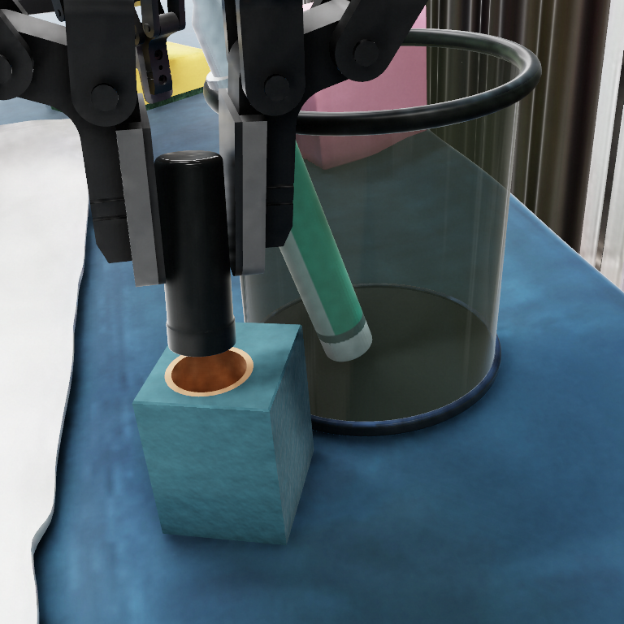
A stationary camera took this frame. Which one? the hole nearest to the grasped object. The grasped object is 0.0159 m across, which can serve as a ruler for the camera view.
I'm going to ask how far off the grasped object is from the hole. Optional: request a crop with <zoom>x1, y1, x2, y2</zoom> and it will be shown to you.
<zoom>40, 160, 370, 490</zoom>
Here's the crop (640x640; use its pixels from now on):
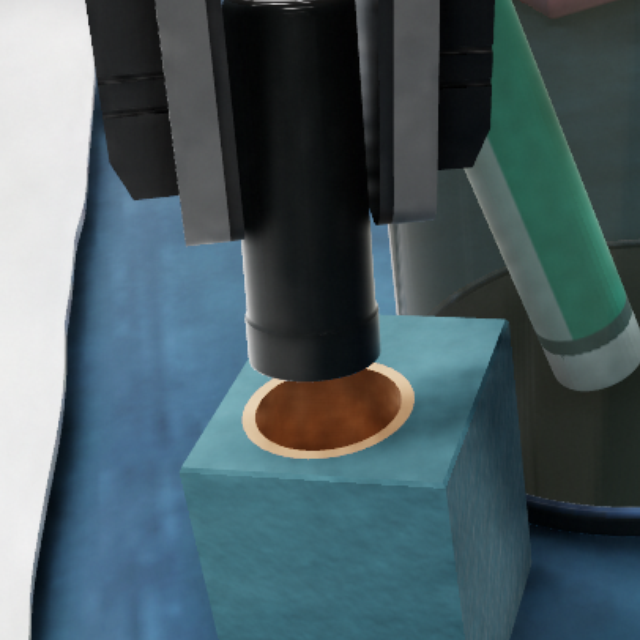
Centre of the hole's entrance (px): x=328, y=406
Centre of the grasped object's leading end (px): x=315, y=356
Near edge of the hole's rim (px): x=335, y=448
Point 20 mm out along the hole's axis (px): x=304, y=267
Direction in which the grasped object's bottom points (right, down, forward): [0.02, 0.93, 0.36]
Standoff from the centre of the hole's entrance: 7.6 mm
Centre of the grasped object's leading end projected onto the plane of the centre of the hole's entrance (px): x=324, y=407
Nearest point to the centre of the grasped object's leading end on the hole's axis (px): x=319, y=355
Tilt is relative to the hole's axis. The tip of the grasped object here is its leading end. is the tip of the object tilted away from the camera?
no
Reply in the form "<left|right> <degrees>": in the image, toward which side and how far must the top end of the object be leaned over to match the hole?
left 5
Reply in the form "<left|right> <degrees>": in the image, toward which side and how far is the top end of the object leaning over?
right 5
